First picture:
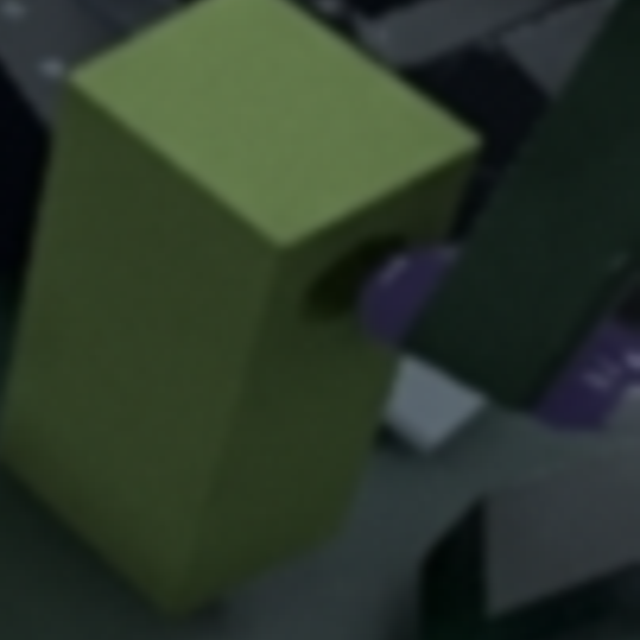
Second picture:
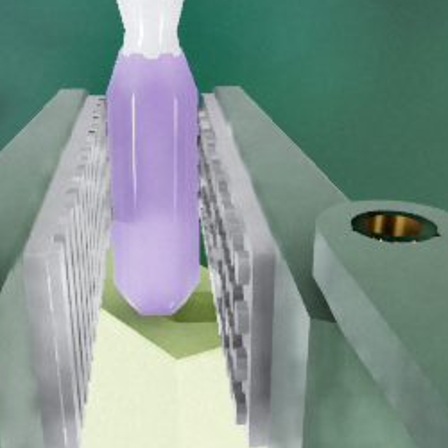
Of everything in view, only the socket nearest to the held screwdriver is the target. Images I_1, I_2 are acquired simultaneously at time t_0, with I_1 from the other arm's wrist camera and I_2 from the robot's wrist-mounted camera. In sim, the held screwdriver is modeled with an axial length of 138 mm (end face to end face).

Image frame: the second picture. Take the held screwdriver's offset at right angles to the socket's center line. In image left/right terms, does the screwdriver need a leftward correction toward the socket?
No

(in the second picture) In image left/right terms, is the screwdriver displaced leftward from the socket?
Yes

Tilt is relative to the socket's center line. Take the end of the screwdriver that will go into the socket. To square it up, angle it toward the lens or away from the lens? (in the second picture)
Toward the lens

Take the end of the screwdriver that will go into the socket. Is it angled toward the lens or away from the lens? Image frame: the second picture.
Away from the lens
